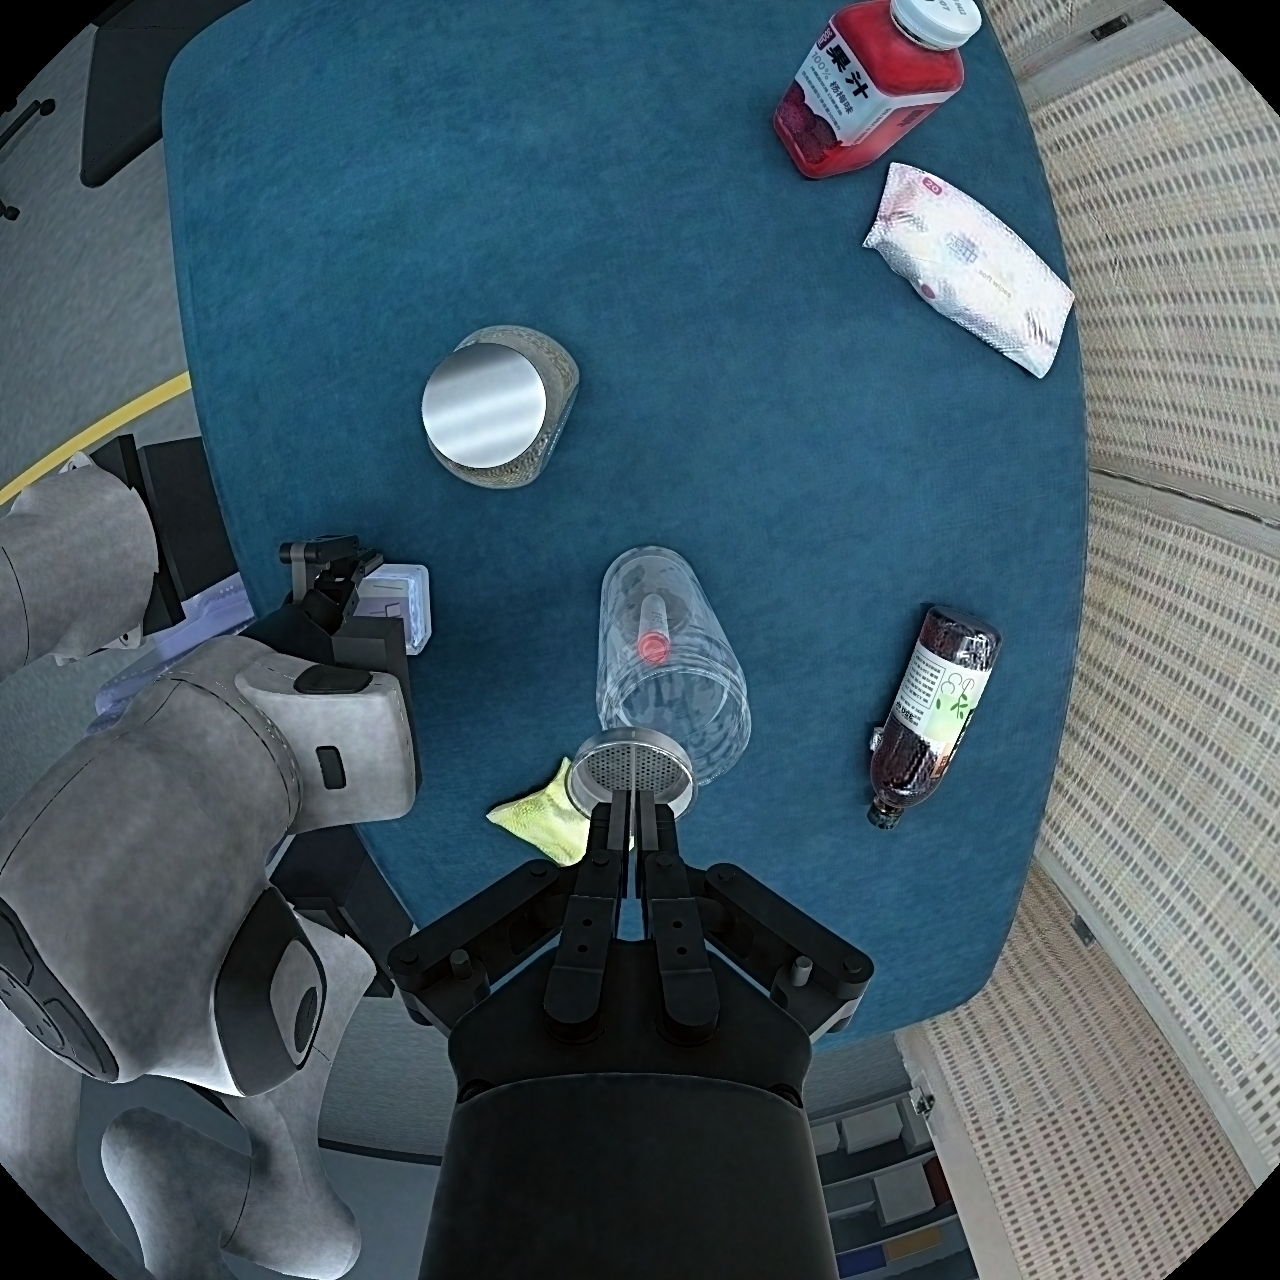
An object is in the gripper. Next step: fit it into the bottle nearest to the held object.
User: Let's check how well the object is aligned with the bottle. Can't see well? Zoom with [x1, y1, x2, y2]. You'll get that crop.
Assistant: [400, 510, 810, 920]
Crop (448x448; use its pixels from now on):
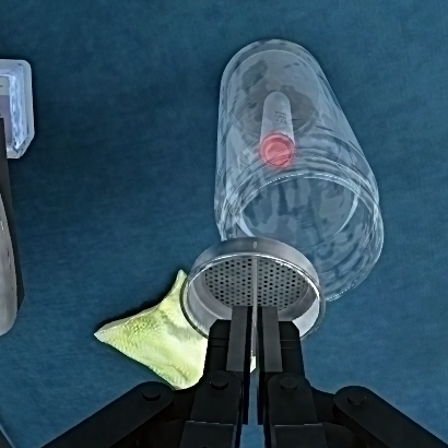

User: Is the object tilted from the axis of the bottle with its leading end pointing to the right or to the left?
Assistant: Right

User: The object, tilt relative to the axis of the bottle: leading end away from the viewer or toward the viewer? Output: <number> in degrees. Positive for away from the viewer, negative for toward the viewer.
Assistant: -8.7

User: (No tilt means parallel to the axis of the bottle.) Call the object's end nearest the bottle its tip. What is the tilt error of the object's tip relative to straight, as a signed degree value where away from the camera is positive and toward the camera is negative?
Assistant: -8.7°

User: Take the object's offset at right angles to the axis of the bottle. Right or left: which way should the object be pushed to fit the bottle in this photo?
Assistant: It should be pushed to the right.

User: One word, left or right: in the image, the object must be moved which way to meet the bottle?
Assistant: right

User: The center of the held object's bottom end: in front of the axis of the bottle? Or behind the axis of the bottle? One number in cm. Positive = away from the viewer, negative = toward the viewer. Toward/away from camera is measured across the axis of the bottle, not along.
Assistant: +0.86
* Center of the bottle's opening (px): (304, 244)
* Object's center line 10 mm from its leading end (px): (252, 300)
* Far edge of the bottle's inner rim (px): (310, 302)
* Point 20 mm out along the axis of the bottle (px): (311, 275)
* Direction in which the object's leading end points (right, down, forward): [0.06, -0.53, 0.85]
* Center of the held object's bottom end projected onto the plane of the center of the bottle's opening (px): (254, 270)
